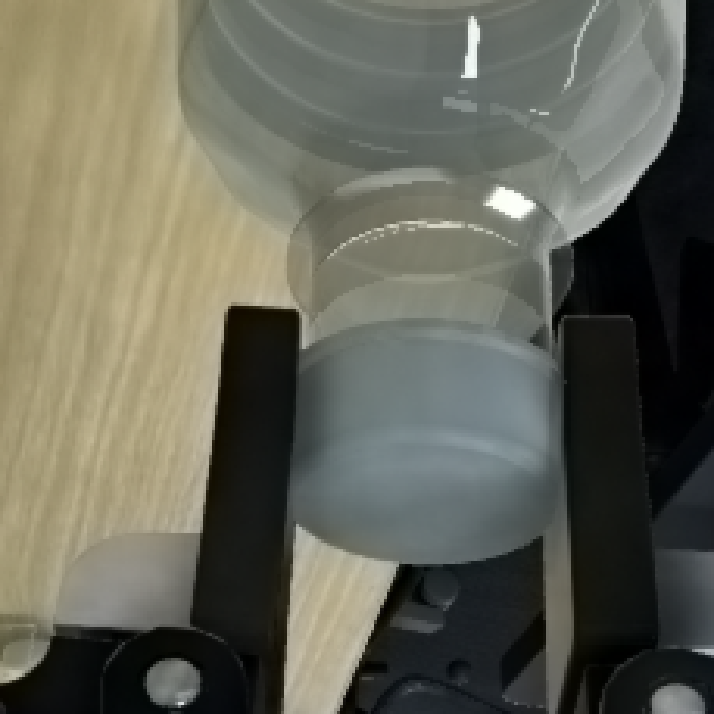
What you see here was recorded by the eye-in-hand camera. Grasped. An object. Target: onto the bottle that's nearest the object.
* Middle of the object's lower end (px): (425, 400)
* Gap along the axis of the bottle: 13 mm
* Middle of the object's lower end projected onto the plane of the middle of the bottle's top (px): (426, 298)

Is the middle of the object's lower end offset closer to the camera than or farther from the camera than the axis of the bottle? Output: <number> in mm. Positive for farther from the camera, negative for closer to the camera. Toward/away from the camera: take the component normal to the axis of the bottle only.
0

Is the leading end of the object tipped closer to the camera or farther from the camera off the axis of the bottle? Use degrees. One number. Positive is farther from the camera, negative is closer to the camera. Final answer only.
-4

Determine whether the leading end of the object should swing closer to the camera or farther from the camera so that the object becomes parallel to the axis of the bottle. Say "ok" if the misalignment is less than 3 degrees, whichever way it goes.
Farther

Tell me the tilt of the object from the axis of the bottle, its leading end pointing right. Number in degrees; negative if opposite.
1
